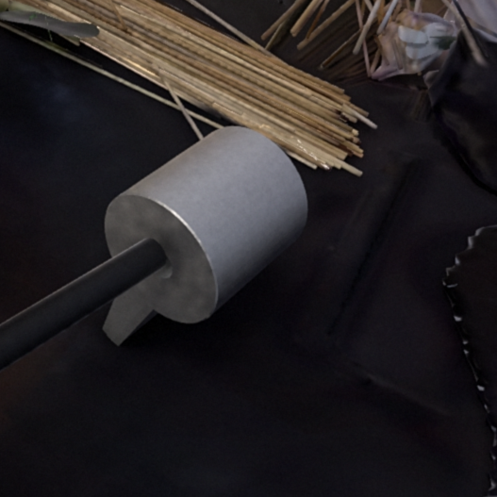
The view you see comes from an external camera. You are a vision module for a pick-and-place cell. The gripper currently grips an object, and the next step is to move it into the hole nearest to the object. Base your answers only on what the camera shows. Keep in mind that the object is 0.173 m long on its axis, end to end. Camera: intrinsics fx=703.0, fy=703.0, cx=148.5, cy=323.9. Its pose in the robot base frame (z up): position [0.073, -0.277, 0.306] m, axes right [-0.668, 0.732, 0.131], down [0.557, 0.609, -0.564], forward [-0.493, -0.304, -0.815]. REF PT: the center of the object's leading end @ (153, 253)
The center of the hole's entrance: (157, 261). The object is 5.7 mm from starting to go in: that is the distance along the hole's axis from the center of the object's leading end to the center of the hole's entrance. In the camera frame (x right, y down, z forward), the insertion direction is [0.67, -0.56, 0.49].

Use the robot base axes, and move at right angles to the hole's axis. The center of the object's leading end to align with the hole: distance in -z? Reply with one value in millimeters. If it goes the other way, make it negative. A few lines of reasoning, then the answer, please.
Move down in the image ≈ 3.2 mm, along [0.00, 0.91, -0.42]
Move away from the camera ≈ 10.0 mm, along [0.00, -0.42, -0.91]
z: 3.2 × -0.42 + 10.0 × -0.91 = -10.4 mm
=> 10.4

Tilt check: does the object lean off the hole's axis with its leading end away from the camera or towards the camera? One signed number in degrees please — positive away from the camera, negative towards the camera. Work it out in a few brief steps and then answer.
If it were straight, the object would be seen about 57° from end-on
It's seen about 53° from end-on
Its rear end leans 57 - 53 = 4° towards the camera, so its leading end points away from the camera
=> 4

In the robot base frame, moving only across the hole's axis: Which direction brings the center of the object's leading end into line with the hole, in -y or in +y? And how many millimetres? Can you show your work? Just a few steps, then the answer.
Move down in the image ≈ 3.2 mm, along [0.00, 0.91, -0.42]
Move away from the camera ≈ 10.0 mm, along [0.00, -0.42, -0.91]
y: 3.2 × 0.91 + 10.0 × -0.42 = -1.3 mm
=> -y, 1.3 mm

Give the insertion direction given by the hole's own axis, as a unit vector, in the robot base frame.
[-1.00, 0.00, 0.00]

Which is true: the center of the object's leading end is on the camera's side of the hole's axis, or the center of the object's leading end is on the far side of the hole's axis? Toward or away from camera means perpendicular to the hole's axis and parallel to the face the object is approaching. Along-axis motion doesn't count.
Camera's side

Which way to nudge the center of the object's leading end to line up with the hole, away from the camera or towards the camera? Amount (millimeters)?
Away, 10.0 mm

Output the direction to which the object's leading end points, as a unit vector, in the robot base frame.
[-0.99, 0.05, -0.09]

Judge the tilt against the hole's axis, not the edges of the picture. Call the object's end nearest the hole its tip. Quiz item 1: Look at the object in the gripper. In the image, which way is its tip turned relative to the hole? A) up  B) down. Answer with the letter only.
B

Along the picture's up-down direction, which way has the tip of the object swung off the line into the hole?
Downward

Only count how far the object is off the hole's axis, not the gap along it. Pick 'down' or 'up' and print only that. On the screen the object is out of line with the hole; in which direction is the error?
up

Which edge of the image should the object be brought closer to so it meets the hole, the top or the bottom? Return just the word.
bottom
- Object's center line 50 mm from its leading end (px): (47, 318)
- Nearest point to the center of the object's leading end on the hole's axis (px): (147, 269)
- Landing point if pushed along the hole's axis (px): (164, 245)
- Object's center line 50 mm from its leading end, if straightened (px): (51, 331)
